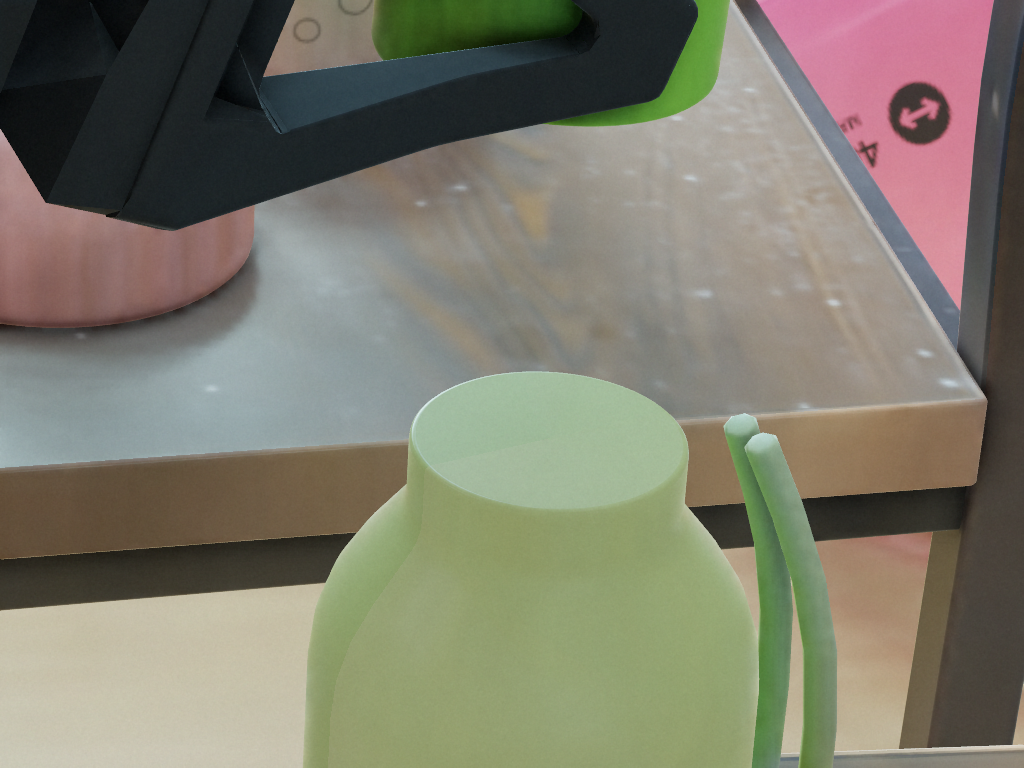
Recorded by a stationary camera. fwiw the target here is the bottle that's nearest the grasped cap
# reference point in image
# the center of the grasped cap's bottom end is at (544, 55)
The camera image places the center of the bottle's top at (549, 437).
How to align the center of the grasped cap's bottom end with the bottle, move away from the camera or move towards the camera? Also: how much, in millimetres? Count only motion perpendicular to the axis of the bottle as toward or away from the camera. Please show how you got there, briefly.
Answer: Lower end at (544, 55), bottle at (549, 437)
Gap along the axis ≈ 62.2 mm
Pushed straight on, it lands at (520, 443)
Its miss has a component of 7.6 px towards the camera
Scale that way ≈ 3.44 px/mm
Offset = 7.6 / 3.44 = 2.2 mm
=> Away, 2.2 mm
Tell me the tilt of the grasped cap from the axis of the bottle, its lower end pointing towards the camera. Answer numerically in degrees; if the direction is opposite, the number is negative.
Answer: 1
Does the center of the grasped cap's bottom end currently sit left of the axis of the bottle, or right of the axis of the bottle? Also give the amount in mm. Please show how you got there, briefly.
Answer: Lower end at (544, 55), bottle at (549, 437)
Gap along the axis ≈ 62.2 mm
Pushed straight on, it lands at (520, 443)
Its miss has a component of 28.1 px left
Scale that way ≈ 6.81 px/mm
Offset = 28.1 / 6.81 = 4.1 mm
=> Left, 4.1 mm
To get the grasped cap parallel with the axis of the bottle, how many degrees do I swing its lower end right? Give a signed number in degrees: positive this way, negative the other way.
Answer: 4
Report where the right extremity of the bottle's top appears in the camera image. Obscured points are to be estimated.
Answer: (690, 446)
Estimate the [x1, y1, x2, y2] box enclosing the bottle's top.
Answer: [408, 369, 689, 511]
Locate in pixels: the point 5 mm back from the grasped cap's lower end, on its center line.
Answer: (548, 21)
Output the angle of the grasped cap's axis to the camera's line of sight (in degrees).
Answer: 67°
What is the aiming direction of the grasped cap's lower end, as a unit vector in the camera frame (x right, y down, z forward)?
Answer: [-0.12, 0.87, 0.47]
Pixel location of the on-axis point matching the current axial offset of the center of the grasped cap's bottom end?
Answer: (574, 50)
